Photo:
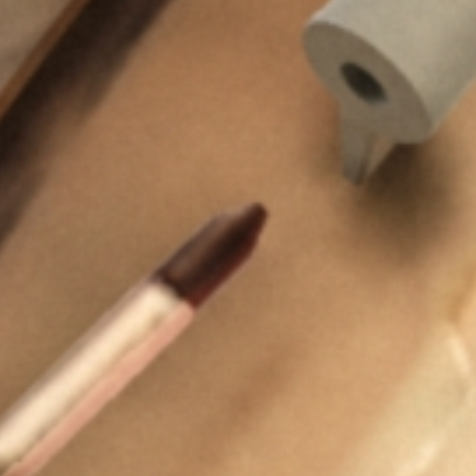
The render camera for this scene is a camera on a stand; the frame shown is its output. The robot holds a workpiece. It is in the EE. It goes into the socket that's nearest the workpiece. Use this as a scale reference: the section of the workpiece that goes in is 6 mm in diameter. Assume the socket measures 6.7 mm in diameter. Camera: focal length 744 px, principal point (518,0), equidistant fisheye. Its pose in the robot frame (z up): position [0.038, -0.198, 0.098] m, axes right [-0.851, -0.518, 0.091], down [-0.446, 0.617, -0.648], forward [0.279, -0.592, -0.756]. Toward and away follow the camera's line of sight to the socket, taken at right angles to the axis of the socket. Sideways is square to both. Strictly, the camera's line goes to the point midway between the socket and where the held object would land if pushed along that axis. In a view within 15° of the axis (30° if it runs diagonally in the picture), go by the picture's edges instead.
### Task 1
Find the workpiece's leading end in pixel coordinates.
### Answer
(261,209)
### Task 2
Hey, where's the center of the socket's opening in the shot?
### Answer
(364,85)
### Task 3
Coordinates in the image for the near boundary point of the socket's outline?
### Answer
(372,75)
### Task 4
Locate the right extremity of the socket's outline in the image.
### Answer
(386,106)
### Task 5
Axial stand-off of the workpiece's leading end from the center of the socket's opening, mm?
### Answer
17.4 mm
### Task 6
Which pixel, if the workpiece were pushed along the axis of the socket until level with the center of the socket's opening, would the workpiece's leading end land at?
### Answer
(363,96)
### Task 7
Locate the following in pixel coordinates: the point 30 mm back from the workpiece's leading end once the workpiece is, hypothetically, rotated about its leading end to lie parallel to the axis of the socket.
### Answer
(74,423)
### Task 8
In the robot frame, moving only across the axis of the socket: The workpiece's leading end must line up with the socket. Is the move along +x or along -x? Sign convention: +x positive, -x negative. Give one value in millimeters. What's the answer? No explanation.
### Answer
-0.4
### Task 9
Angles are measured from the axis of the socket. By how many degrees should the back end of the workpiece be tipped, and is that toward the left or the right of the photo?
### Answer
4°, toward the right.
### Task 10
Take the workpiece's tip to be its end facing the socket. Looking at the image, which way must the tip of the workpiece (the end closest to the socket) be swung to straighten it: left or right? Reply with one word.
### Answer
left
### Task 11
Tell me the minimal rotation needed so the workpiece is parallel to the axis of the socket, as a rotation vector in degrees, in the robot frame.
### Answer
[-10, 0, 0]
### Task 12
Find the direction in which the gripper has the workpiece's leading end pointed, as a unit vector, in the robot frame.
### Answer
[0.00, -0.98, -0.18]
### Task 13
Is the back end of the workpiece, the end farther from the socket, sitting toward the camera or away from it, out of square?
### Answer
Toward the camera
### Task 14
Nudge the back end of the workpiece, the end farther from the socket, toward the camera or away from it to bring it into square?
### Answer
Away from it
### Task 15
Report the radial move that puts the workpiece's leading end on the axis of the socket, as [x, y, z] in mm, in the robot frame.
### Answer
[-0.4, 0.0, 2.5]
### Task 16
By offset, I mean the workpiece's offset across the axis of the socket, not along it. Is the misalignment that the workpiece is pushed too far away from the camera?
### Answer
Yes
